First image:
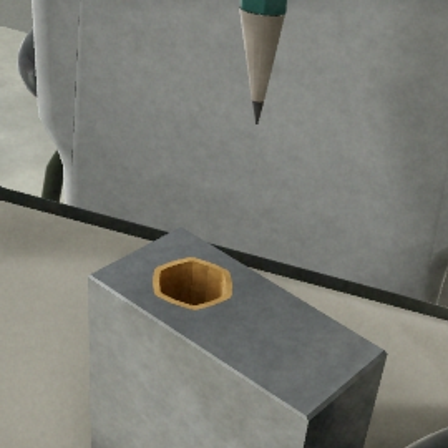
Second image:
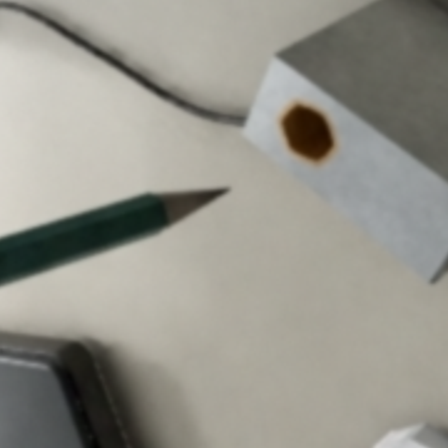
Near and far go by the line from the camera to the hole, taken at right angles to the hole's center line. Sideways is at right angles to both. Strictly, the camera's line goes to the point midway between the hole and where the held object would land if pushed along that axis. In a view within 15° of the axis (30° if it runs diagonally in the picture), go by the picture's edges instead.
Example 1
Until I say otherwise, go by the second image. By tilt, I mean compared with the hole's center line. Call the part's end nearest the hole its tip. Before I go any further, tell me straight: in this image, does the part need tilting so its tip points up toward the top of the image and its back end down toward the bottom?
Yes
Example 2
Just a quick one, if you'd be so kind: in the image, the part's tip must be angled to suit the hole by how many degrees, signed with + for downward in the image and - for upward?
-10°
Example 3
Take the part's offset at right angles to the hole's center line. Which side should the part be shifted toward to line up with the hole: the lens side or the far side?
the far side
